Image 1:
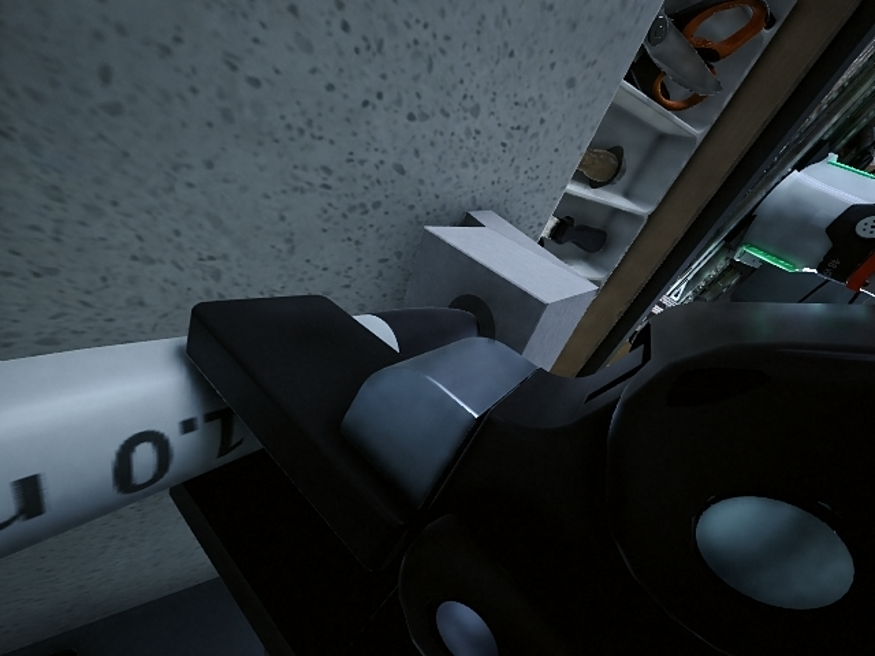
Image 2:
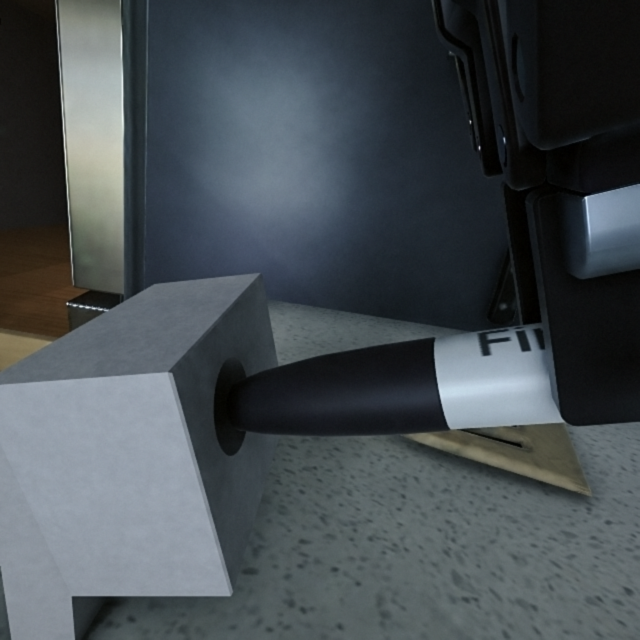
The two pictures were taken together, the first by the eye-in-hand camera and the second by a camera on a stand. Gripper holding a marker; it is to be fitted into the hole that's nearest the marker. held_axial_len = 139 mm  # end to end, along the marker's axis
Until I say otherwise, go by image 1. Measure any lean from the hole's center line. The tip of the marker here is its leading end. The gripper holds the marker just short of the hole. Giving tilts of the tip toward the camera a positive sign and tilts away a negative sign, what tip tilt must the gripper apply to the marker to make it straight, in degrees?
+14°
